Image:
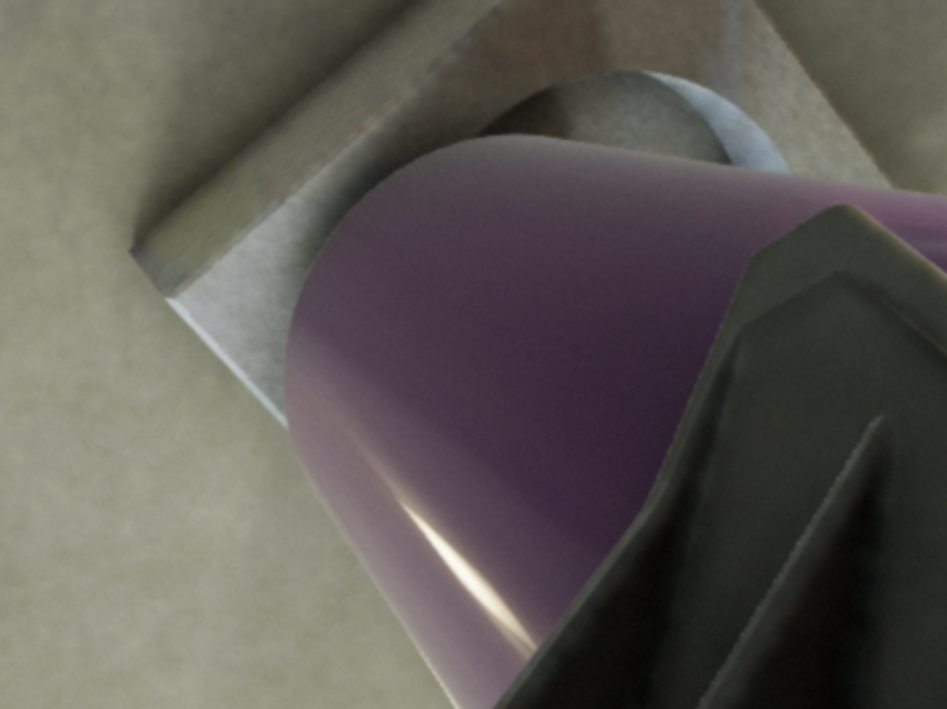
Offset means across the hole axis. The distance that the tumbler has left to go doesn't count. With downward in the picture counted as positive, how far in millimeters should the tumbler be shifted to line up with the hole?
-6 mm
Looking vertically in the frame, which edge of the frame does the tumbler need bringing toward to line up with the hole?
The top edge
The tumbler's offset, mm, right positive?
-22 mm
